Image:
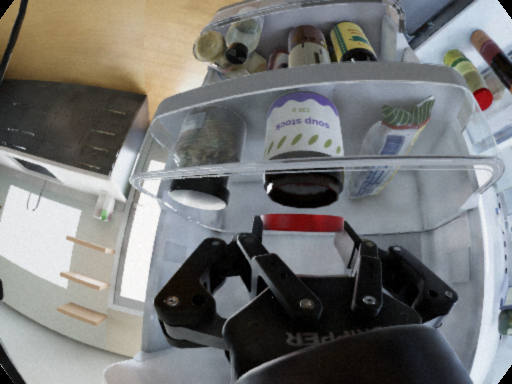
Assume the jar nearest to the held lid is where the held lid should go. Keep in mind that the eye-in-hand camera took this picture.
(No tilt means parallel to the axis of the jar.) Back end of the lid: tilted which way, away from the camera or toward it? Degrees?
Away from the camera, 11°
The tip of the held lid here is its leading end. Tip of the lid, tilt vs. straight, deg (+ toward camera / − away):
11°
